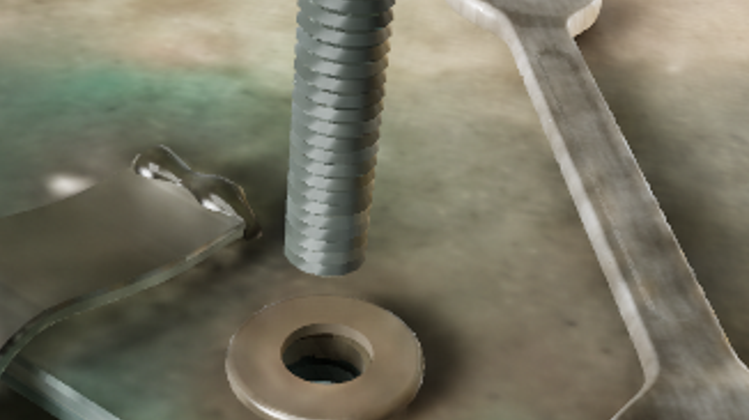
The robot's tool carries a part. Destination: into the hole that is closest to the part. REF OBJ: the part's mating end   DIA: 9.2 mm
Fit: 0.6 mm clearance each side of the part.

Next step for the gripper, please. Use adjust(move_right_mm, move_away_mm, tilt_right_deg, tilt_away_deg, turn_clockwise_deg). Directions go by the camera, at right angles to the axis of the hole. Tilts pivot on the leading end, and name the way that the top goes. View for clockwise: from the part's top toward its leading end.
adjust(0.5, -0.3, -3, -1, 0)
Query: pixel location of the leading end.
[324, 257]
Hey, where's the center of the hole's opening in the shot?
[327, 353]
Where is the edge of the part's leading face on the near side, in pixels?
[324, 282]
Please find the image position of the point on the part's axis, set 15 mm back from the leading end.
[334, 140]
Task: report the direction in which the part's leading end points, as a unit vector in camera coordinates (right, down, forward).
[-0.21, 0.72, 0.67]
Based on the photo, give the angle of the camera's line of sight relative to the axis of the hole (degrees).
48
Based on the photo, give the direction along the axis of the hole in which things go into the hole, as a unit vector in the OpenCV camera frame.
[-0.16, 0.71, 0.68]
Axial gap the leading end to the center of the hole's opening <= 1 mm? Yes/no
no
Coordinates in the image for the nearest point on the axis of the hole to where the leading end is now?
[329, 258]
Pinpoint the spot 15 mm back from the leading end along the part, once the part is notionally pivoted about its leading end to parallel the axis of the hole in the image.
[327, 140]
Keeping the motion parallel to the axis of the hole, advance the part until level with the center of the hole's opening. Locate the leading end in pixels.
[322, 351]
